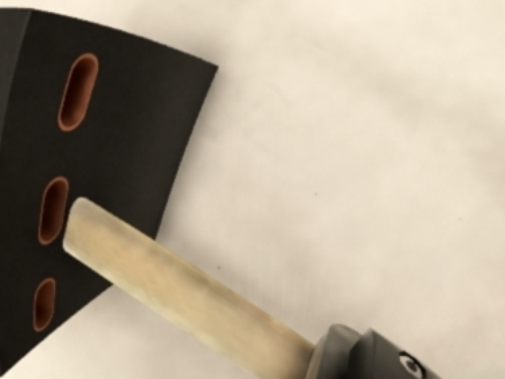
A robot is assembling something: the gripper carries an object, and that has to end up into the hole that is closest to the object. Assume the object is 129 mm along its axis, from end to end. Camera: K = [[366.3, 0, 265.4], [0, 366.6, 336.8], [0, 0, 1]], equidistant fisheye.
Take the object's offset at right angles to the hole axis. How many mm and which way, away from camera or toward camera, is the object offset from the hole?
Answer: 4 mm toward the camera.
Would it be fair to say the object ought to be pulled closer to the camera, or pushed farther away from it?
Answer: pushed
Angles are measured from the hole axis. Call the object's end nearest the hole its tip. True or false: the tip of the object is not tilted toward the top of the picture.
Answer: False
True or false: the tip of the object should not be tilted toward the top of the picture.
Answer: True
